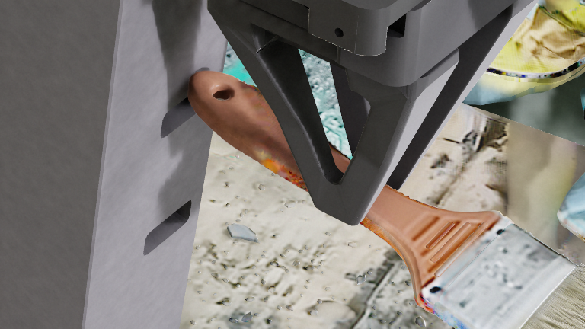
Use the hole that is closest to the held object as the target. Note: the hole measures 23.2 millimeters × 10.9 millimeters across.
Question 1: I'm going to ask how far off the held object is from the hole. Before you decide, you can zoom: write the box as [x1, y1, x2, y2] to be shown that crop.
[130, 0, 340, 210]
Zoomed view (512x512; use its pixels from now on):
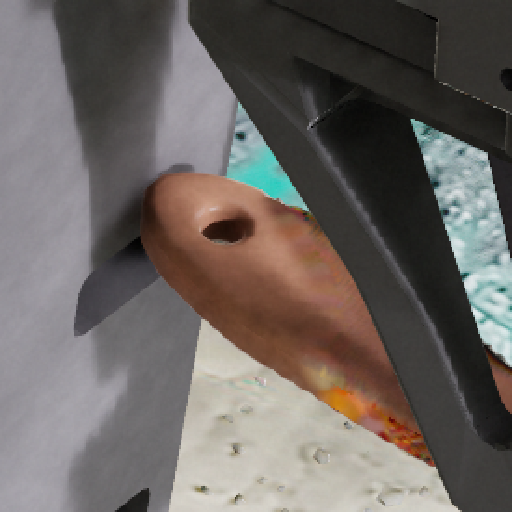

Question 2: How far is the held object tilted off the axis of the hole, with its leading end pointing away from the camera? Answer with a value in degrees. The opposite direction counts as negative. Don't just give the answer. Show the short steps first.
Leading end at (150, 196)
30 mm back along its center line: (344, 323)
If it were straight, that would be at (345, 320)
The difference has a component of 1.4 px farther from the camera
At about 3.06 px/mm, that's 1.4 / 3.06 = 0.5 mm
Its back end leans asin(0.5 / 30) = 1° that way, so its leading end points closer to the camera
Answer: -1

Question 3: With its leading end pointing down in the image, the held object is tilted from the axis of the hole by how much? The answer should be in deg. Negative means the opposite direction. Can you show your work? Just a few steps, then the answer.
Leading end at (150, 196)
30 mm back along its center line: (344, 323)
If it were straight, that would be at (345, 320)
The difference has a component of 3.2 px down in the image
At about 8.42 px/mm, that's 3.2 / 8.42 = 0.4 mm
Its back end leans asin(0.4 / 30) = 1° that way, so its leading end points up in the image
Answer: -1

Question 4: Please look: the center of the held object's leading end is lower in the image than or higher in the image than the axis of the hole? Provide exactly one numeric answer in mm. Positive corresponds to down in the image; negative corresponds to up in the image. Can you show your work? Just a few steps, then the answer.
Leading end at (150, 196), hole at (136, 266)
Gap along the axis ≈ 0.2 mm
Pushed straight in, it lands at (148, 195)
Its miss has a component of 67.0 px up in the image
Scale that way ≈ 8.21 px/mm
Offset = 67.0 / 8.21 = 8.2 mm
Answer: -8.2

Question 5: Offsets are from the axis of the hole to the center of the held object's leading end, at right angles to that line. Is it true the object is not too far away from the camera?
Yes

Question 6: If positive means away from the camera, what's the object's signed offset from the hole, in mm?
-8.6 mm

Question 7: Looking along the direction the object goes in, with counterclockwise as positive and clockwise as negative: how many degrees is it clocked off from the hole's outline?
5°

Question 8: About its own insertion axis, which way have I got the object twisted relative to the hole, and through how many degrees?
Counterclockwise, through 5 degrees.

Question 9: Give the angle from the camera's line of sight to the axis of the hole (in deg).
66°

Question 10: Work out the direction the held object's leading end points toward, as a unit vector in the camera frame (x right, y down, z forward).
[-0.79, -0.52, 0.33]
